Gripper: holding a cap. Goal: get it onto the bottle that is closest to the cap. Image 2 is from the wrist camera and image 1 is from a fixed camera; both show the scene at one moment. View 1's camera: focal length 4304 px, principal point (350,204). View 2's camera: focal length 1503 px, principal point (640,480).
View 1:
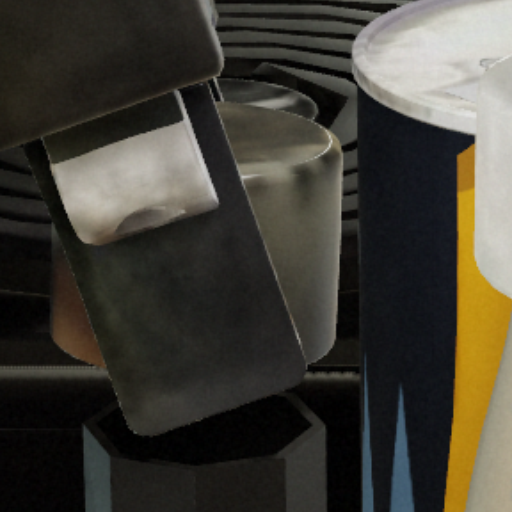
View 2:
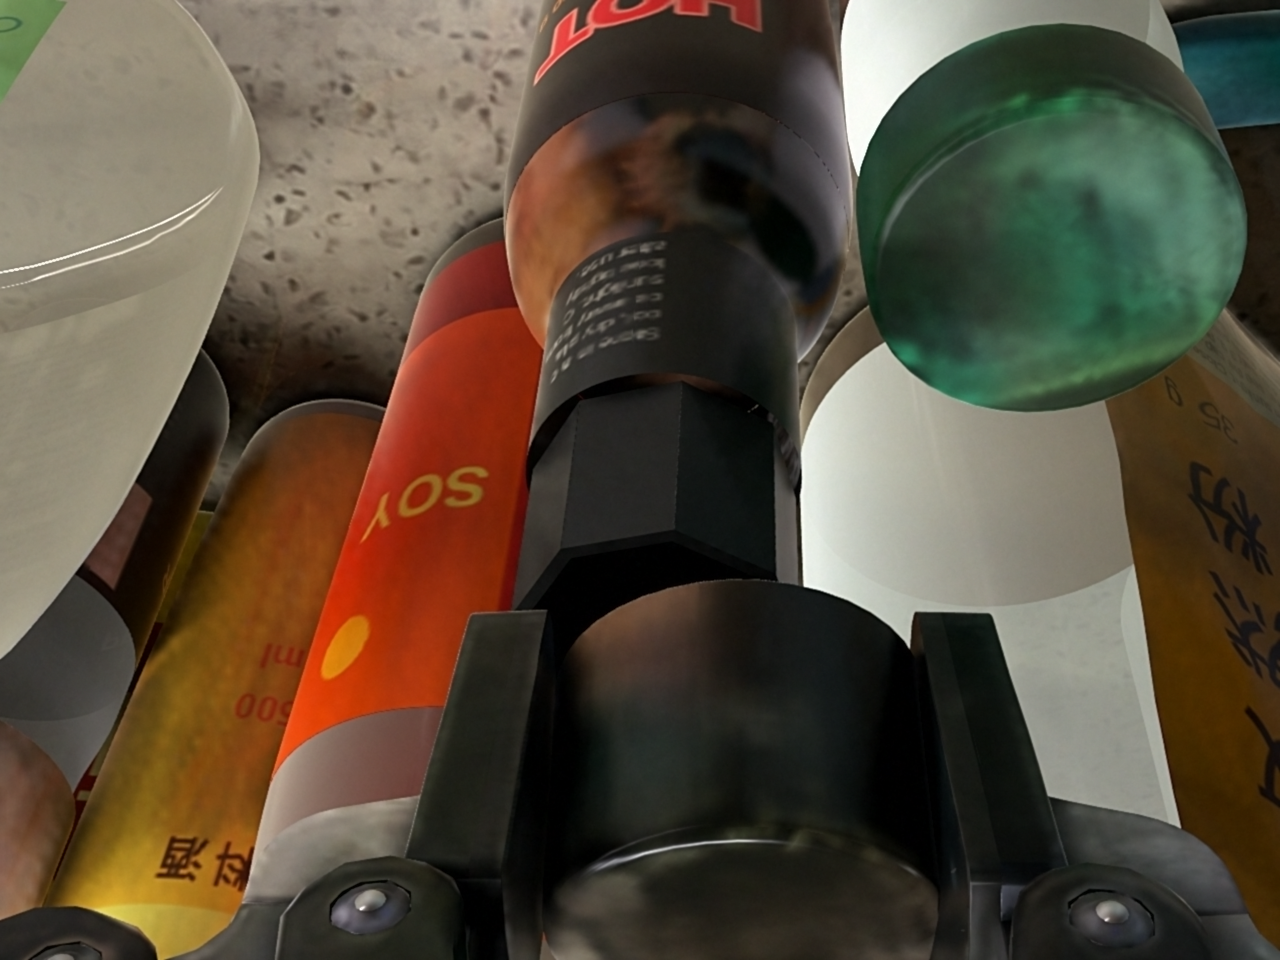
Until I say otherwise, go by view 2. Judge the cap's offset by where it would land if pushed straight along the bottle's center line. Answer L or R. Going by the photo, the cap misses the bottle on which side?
R
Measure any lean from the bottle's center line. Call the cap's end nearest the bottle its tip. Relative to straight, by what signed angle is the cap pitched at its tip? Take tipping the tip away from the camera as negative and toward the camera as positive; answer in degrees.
+4°
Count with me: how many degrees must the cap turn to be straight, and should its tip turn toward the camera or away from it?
4 degrees, away from the camera.
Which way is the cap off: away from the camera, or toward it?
toward
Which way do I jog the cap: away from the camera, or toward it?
away
